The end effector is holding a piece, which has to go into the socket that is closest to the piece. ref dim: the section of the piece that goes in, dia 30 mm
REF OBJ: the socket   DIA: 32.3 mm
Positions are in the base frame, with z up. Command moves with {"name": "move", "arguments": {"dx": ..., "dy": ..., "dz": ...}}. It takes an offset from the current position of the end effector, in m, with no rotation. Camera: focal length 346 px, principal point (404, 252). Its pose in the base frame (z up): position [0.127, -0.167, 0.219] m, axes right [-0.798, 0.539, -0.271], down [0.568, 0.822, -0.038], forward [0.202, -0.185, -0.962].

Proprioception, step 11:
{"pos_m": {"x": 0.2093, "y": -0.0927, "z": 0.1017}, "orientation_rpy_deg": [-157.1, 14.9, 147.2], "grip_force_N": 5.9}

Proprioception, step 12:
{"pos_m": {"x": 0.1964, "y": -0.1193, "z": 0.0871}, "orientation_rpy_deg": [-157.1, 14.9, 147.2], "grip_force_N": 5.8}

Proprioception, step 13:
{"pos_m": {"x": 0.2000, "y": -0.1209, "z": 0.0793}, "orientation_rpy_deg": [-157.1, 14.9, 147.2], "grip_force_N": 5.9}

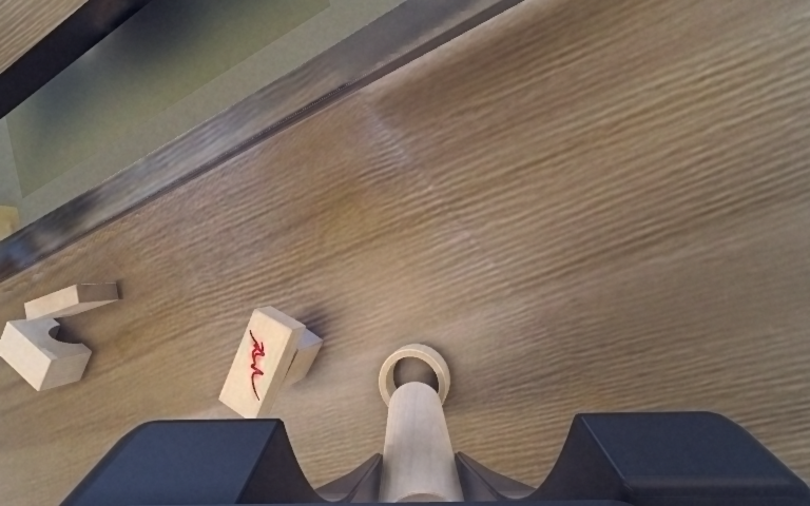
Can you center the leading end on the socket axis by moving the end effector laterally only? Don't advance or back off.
{"name": "move", "arguments": {"dx": -0.0016, "dy": -0.0107, "dz": 0.0000}}
